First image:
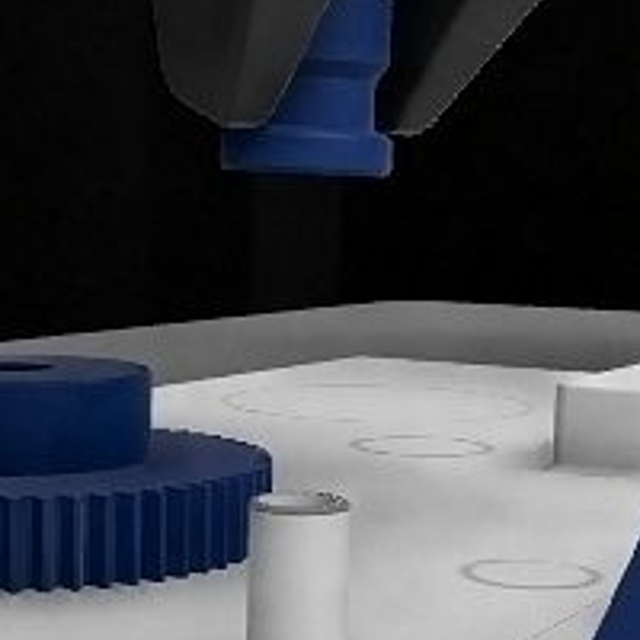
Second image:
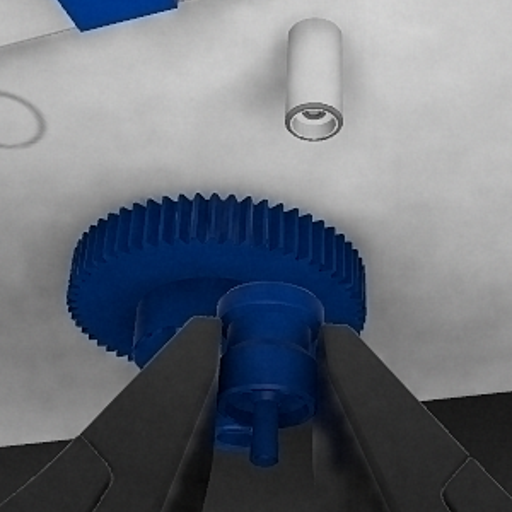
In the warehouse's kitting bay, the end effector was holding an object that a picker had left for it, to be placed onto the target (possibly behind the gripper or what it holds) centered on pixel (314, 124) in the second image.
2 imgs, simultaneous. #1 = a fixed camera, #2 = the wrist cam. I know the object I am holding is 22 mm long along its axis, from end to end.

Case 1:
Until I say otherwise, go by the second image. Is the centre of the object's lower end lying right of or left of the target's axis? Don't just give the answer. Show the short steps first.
Leading end at x=270, y=307, target at x=314, y=124
Gap along the axis ≈ 26.6 mm
Pushed straight on, it lands at x=276, y=151
Its miss has a component of 37.3 px left
Scale that way ≈ 6.8 px/mm
Offset = 37.3 / 6.8 = 5.5 mm
=> left

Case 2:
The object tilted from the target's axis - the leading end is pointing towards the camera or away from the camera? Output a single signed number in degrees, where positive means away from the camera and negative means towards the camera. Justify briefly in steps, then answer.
If it were straight, the object would be seen about 62° from end-on
It's seen about 60° from end-on
Its back end leans 62 - 60 = 2° towards the camera, so its leading end points away from the camera
=> 2

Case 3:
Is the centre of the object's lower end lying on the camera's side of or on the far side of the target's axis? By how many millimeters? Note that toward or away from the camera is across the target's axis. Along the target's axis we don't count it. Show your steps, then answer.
The second image: leading end at x=270, y=307, target at x=314, y=124
The first image: leading end at x=305, y=173, target at x=299, y=499
Let g be the gap along the axis, d the offset away from the second image's camera, and s the offset to the right in the second image
s ≈ -5.5 mm
In the second image it looks 24.7 mm out along the axis: 0.78 g + 0.63 d + 0.01 s = 24.7
In the first image it looks 27.7 mm out along the axis: 0.99 g + 0.13 d - 0.11 s = 27.7
Solving: g = 26.5 mm, d = 6.5 mm
=> 6.5 mm to the far side
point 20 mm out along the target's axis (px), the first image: x=305, y=254
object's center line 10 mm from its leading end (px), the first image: x=310, y=53
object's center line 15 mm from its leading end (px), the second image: x=266, y=408
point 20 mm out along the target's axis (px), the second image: x=312, y=241
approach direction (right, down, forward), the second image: [0.04, -0.85, 0.52]
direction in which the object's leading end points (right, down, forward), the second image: [0.04, -0.84, 0.54]
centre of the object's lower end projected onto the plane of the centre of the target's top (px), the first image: x=298, y=482
